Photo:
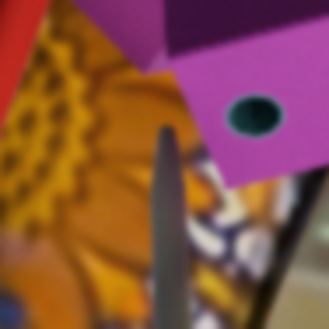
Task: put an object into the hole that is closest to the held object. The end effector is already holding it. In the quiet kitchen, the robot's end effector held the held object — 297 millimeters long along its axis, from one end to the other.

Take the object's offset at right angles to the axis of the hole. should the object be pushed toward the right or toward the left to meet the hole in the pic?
toward the right
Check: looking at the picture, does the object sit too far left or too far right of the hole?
Too far left
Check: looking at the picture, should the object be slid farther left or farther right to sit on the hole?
Farther right
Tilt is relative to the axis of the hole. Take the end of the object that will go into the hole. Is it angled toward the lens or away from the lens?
Away from the lens
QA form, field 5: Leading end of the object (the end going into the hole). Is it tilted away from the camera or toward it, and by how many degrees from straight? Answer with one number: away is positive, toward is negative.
10°
